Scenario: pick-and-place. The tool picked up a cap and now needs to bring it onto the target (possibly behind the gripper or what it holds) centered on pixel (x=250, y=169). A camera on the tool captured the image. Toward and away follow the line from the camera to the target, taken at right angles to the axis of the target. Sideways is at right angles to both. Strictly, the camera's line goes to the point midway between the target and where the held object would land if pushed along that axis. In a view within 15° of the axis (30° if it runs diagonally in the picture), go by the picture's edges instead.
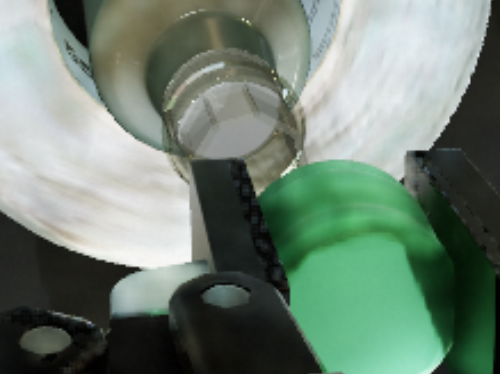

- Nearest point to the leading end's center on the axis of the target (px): (295, 278)
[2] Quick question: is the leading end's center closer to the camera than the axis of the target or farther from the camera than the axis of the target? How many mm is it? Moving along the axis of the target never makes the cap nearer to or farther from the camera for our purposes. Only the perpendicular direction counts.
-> Closer, 2.7 mm
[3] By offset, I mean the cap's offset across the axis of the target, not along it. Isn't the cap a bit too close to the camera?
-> Yes
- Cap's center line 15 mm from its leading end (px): (356, 303)
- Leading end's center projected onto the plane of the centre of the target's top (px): (278, 140)
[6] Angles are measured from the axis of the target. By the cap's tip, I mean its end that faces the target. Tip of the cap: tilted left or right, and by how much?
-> Right by 2°
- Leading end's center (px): (330, 243)
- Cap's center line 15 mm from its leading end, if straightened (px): (357, 297)
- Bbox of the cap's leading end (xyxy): [237, 158, 423, 324]
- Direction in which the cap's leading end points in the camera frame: [-0.05, -0.33, 0.94]
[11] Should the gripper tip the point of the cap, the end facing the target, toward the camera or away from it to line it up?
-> Away from it
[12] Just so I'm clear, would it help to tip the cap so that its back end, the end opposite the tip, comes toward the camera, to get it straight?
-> Yes
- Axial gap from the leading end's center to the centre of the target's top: 38.6 mm
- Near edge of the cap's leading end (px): (295, 166)
